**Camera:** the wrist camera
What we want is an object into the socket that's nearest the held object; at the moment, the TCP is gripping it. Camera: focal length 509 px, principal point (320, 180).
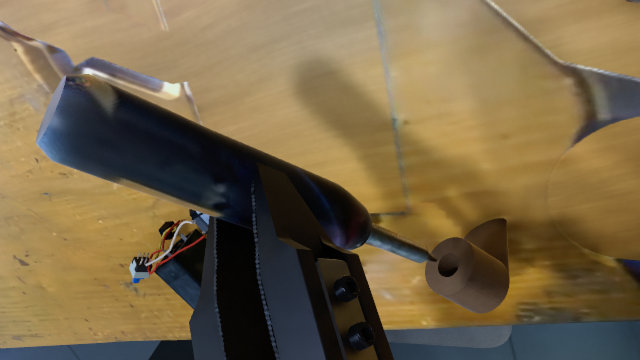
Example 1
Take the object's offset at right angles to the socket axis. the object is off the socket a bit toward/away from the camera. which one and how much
away, 3.9 mm
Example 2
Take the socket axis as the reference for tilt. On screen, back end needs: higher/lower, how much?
Higher, 6°
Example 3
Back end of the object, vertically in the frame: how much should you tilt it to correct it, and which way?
6°, up
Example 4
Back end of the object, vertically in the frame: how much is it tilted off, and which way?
6°, down
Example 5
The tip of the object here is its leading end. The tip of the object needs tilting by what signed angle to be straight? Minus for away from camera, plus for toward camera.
+5°
